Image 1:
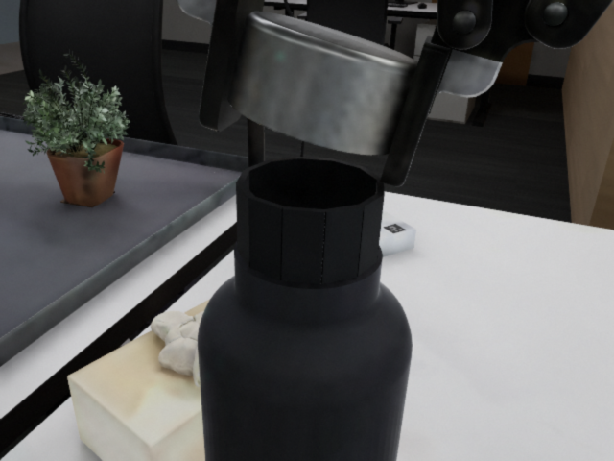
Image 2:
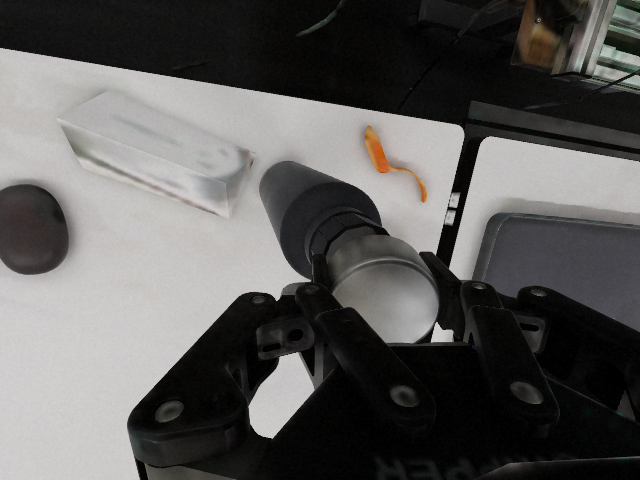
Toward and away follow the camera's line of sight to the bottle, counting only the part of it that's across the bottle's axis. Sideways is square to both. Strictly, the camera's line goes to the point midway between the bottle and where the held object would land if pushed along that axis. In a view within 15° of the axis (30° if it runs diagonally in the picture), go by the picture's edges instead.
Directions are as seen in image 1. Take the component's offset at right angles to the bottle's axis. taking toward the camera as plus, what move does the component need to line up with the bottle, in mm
+4 mm
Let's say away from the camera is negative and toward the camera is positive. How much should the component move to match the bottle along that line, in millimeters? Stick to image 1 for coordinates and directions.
+4 mm
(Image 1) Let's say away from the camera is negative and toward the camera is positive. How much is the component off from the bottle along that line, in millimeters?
-4 mm
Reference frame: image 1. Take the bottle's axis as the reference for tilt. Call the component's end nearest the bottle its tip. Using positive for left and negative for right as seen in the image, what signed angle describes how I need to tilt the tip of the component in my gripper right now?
-14°
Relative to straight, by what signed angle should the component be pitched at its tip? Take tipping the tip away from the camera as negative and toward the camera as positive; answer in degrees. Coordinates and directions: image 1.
-2°
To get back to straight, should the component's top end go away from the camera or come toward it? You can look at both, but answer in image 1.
Toward
